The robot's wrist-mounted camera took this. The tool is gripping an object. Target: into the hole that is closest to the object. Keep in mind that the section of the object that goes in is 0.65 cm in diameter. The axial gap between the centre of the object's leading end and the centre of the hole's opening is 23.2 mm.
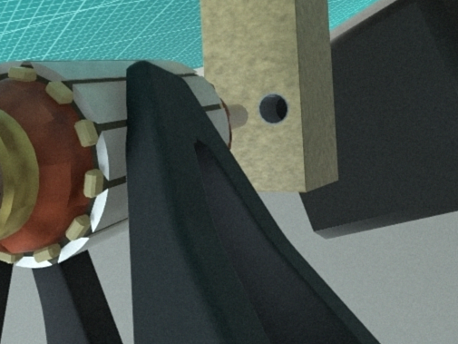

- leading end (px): [237, 115]
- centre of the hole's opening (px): [273, 108]
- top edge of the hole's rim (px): [272, 93]
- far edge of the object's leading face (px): [226, 115]
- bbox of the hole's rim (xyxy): [259, 94, 287, 123]
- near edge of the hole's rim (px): [287, 108]
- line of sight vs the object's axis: 20°
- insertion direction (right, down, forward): [0.52, -0.01, 0.85]
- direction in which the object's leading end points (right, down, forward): [0.48, -0.07, 0.88]
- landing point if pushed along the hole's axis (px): [267, 114]
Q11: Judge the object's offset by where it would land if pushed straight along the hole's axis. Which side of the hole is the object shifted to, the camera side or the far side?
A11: The far side, 2 mm.
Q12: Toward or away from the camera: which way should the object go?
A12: Toward the camera
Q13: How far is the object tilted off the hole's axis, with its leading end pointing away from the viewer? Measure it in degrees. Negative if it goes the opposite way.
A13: +3
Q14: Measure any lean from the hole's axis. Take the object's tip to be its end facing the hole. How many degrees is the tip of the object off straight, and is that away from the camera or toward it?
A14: 3°, away from the camera
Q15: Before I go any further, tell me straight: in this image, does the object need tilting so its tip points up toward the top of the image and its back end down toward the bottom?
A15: No
